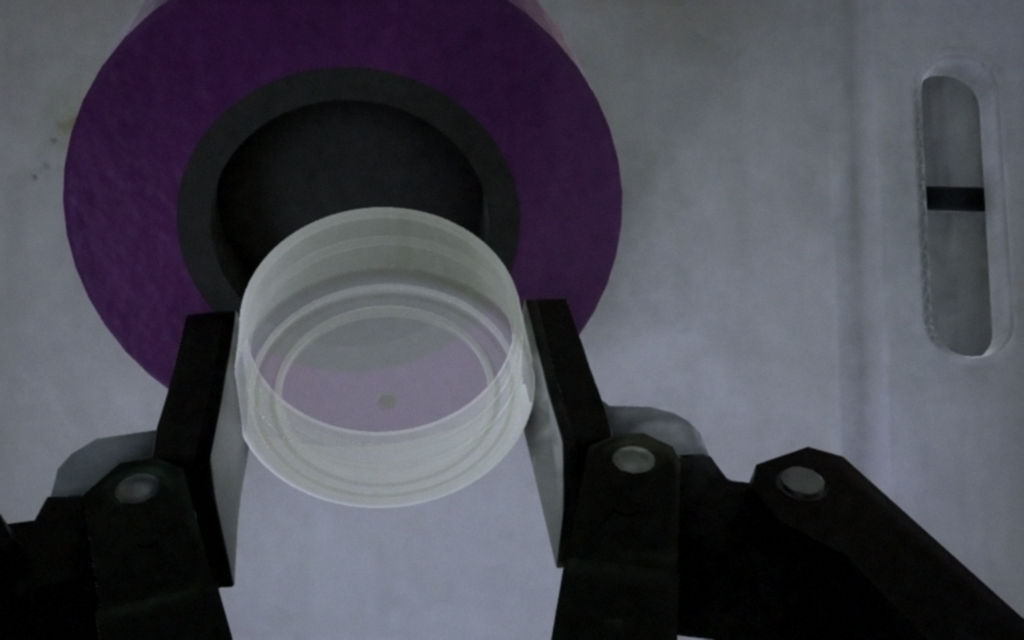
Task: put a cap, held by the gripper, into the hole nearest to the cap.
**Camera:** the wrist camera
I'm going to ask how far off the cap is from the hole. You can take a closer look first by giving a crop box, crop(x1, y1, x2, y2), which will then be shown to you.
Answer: crop(60, 80, 620, 640)
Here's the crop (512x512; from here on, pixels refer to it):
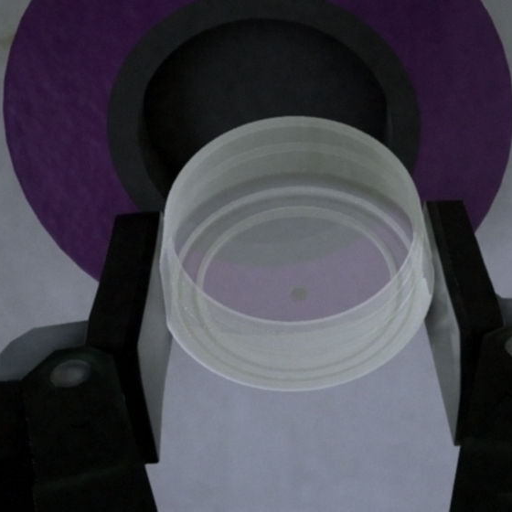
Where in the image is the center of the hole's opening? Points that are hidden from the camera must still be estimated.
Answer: [266, 137]
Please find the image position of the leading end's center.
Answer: [294, 227]
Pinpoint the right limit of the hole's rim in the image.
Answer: [391, 138]
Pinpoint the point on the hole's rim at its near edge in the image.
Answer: [265, 17]
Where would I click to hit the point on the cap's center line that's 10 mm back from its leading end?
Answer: [296, 263]
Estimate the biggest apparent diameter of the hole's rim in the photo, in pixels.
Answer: 254
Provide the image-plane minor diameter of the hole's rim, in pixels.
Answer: 224
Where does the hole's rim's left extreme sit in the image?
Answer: [137, 137]
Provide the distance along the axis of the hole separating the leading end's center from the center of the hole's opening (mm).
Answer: 25
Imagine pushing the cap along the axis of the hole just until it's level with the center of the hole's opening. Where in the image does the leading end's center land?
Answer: [293, 158]
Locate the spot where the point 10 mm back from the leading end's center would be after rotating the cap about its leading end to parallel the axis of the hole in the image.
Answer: [295, 260]
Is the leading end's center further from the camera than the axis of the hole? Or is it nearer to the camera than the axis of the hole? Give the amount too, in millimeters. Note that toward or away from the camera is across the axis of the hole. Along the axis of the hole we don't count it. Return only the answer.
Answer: 4 mm further
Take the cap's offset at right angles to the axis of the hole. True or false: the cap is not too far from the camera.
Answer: False
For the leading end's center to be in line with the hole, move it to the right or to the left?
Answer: Left
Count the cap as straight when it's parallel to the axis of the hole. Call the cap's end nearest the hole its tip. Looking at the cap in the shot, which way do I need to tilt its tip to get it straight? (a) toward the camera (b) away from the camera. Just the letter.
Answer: b
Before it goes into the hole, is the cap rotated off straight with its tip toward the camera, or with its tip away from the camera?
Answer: It's rotated with its tip toward the camera.
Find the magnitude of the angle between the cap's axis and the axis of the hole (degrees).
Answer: 3
